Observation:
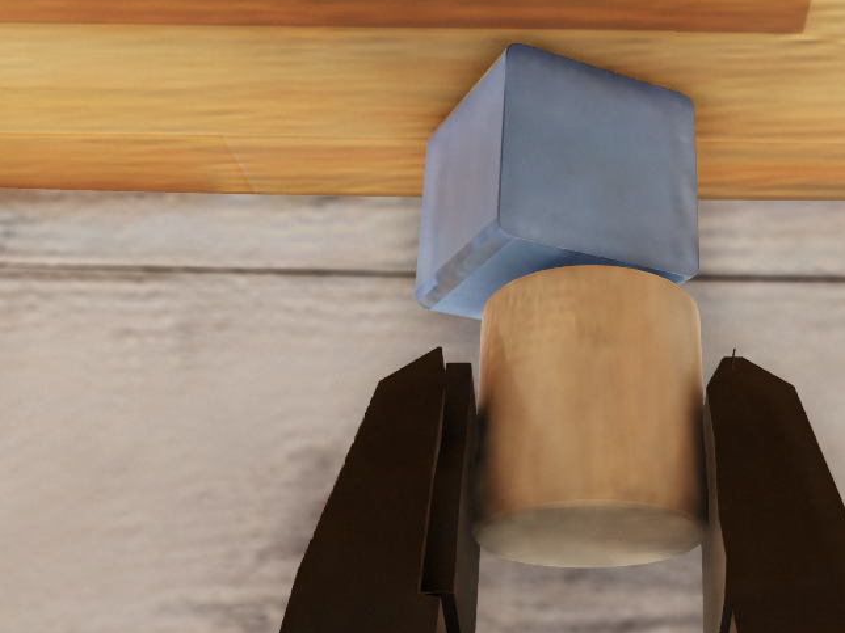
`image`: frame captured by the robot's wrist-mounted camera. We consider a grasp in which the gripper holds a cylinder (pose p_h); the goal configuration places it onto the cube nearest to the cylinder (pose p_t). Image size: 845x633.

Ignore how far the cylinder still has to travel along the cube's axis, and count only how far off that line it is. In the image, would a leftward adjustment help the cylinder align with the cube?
Yes
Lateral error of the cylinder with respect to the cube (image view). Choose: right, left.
Right
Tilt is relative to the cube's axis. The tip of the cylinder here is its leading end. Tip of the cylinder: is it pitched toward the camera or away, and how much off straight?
Away, 5°
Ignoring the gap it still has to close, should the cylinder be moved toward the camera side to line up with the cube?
No
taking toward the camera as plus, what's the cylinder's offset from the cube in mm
+4 mm
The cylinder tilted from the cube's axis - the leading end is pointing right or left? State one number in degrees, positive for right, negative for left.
-1
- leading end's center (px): [591, 311]
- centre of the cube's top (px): [553, 294]
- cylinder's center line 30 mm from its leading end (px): [591, 535]
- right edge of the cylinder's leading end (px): [698, 312]
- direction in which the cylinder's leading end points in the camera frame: [-0.02, -0.86, 0.50]
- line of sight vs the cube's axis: 68°
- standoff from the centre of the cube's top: 4 mm
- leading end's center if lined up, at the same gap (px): [552, 322]
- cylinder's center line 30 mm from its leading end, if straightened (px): [587, 540]
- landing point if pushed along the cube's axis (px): [591, 282]
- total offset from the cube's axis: 7 mm
